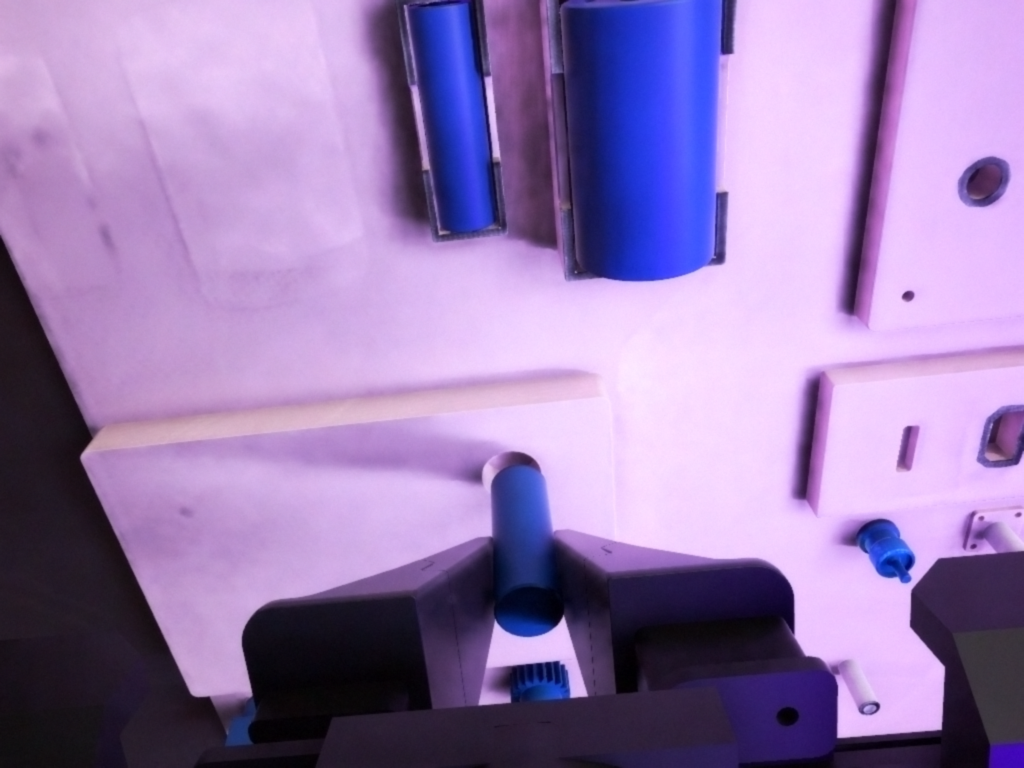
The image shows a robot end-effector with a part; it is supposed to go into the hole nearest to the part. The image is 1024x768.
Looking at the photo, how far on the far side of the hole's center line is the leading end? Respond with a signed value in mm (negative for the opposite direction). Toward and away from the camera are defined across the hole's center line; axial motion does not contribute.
-2.9

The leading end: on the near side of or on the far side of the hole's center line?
Near side

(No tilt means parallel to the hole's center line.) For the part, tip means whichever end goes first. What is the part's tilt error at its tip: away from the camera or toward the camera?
The tip is off by 4° away from the camera.

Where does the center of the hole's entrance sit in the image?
(511, 475)

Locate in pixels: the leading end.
(518, 487)

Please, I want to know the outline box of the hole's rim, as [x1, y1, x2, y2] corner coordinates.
[482, 451, 540, 498]

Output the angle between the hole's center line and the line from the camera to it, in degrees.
37

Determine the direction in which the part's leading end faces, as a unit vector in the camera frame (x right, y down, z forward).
[-0.04, -0.45, 0.89]

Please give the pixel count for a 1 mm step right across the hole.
3.4

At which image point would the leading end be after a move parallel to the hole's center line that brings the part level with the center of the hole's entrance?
(517, 467)

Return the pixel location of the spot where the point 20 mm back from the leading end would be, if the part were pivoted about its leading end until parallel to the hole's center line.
(522, 535)

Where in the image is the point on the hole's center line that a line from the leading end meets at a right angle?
(513, 495)

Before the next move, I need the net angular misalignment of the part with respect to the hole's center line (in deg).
4
